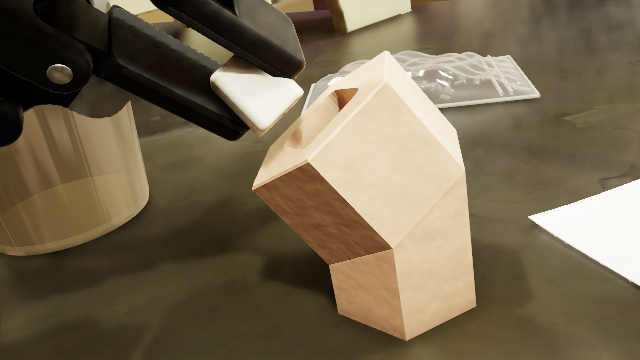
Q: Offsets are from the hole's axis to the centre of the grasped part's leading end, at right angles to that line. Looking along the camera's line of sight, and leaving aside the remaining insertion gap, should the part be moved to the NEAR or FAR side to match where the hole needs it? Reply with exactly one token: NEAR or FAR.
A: NEAR
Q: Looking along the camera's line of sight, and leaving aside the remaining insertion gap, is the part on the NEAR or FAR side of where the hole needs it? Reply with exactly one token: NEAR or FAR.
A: FAR
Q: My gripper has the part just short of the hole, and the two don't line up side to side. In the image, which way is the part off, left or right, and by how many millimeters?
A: Left, 6.3 mm
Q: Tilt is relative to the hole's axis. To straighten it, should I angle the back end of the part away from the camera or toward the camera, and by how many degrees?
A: Toward the camera, 10 degrees
